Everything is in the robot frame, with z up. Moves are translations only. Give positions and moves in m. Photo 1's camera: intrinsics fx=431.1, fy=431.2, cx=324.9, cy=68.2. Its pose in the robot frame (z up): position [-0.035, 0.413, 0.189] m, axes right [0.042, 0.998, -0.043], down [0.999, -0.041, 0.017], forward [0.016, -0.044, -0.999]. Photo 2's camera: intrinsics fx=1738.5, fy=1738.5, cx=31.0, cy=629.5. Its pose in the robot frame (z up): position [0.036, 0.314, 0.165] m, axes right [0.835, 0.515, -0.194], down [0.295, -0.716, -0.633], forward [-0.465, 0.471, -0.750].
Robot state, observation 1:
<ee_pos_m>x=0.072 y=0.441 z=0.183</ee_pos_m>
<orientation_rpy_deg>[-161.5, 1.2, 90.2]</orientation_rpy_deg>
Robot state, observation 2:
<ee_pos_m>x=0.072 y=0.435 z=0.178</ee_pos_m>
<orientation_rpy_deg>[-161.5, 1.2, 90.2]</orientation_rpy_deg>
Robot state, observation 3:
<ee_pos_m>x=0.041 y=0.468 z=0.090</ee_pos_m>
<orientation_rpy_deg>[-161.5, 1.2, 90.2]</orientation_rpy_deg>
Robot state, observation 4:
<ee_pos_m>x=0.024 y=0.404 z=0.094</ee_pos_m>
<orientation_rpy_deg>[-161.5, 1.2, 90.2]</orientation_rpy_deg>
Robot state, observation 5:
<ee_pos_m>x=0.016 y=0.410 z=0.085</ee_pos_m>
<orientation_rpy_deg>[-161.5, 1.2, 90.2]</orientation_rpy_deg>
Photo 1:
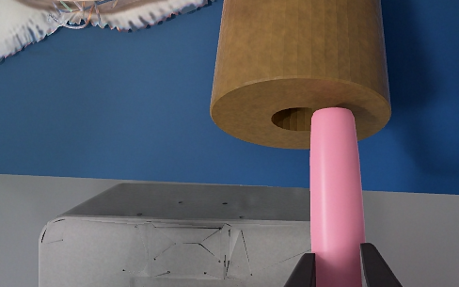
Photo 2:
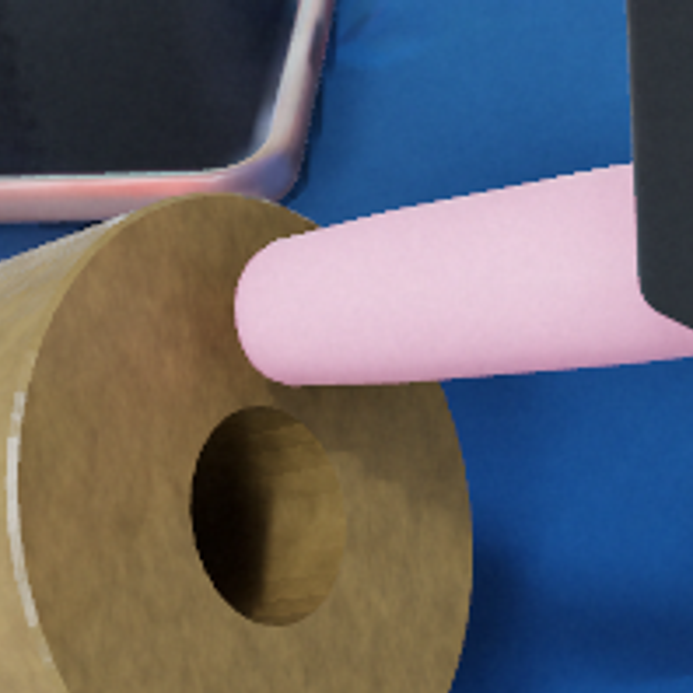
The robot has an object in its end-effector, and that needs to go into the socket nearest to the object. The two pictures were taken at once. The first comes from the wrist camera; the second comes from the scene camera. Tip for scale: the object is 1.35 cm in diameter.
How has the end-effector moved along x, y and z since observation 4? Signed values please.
x=-0.008 y=0.006 z=-0.009
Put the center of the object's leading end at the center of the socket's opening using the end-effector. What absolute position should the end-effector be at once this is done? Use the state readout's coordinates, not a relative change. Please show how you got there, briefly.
Now at x=0.016 y=0.410 z=0.085
Move by x=0.003 y=-0.010 z=-0.013
x: 0.016 + 0.003 = 0.019
y: 0.410 - 0.010 = 0.400
z: 0.085 - 0.013 = 0.072
=> x=0.019 y=0.400 z=0.072
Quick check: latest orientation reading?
[-161.5, 1.2, 90.2]
